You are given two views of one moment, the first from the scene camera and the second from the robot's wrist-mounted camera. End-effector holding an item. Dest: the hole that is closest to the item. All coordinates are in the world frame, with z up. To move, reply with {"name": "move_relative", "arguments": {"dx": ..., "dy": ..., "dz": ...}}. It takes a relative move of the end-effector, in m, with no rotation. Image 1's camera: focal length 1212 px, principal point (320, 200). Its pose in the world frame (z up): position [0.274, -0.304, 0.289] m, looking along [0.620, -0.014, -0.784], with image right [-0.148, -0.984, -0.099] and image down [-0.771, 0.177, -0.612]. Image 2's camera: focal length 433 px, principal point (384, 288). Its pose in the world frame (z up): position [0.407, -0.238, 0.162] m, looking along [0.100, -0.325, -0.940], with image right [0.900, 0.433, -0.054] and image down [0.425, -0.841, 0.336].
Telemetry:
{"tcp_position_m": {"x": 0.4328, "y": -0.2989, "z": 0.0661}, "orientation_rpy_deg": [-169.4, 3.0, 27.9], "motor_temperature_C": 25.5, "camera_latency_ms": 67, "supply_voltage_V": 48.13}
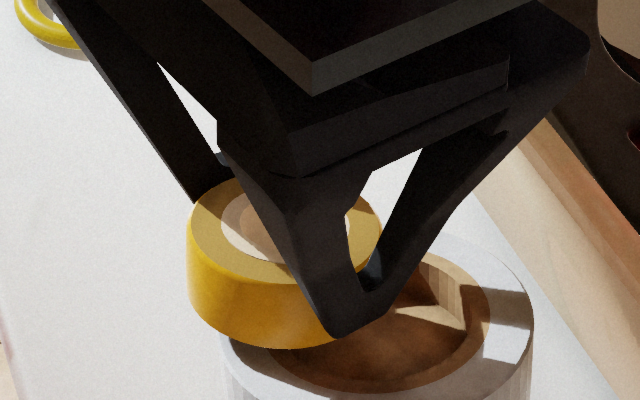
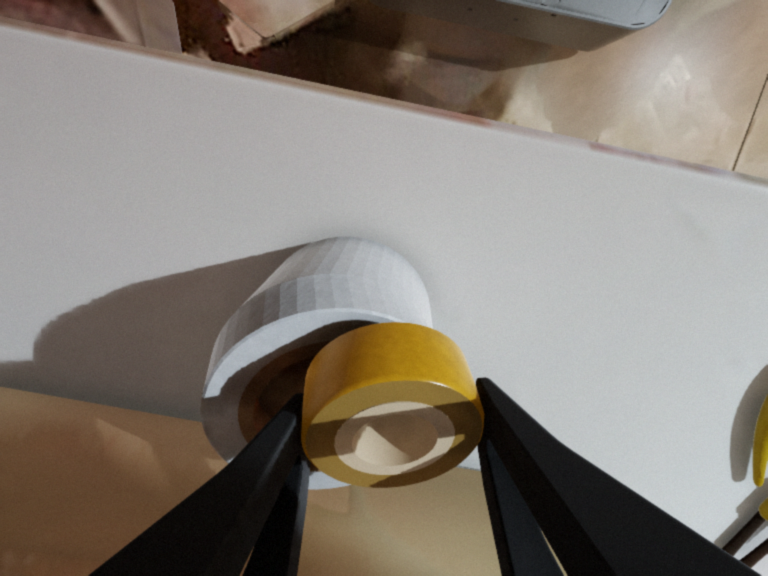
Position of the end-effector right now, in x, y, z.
{"x": 0.4328, "y": -0.2989, "z": 0.0661}
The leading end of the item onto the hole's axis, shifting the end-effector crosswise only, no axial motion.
{"name": "move_relative", "arguments": {"dx": -0.0067, "dy": -0.0199, "dz": 0.0004}}
